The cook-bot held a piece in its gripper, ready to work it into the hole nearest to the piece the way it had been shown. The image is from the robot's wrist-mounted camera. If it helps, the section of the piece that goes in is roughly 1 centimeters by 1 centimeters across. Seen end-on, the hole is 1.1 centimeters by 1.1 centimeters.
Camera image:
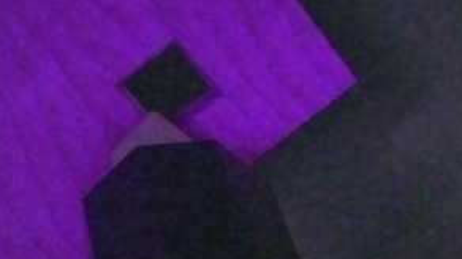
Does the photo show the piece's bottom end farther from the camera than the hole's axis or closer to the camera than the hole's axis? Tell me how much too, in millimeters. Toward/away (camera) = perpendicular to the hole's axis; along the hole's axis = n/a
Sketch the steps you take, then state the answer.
Leading end at (152, 138), hole at (168, 91)
Gap along the axis ≈ 3.5 mm
Pushed straight in, it lands at (150, 131)
Its miss has a component of 32.0 px farther from the camera
Scale that way ≈ 6.05 px/mm
Offset = 32.0 / 6.05 = 5.3 mm
Final answer: farther, 5.3 mm

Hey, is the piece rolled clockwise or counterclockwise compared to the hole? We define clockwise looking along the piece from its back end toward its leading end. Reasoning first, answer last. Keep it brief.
Across its leading end, its midline runs from (134, 155) to (170, 120)
Matched to the hole, that would run from (131, 153) to (172, 123)
So it's rolled about 9° counterclockwise
Final answer: counterclockwise

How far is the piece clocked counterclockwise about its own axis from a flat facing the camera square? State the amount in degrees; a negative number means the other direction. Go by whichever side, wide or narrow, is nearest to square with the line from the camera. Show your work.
Across its leading end, its midline runs from (134, 155) to (170, 120)
Square to the camera, that would run from (126, 145) to (177, 131)
So it's rolled about 32° counterclockwise
Final answer: 32

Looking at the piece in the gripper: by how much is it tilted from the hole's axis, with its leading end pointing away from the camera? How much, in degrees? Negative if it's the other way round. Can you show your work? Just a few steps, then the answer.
If it were straight, the piece would be seen about 20° from end-on
It's seen about 31° from end-on
Its back end leans 31 - 20 = 11° farther from the camera, so its leading end points closer to the camera
Final answer: -11
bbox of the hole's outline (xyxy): [115, 40, 220, 141]
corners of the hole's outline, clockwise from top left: (115, 86), (175, 40), (220, 96), (162, 141)
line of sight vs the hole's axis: 18°
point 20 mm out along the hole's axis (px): (183, 132)
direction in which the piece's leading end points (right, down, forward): [-0.21, -0.53, 0.82]
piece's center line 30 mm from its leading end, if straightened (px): (172, 210)
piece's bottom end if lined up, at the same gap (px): (170, 98)
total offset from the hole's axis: 7.0 mm
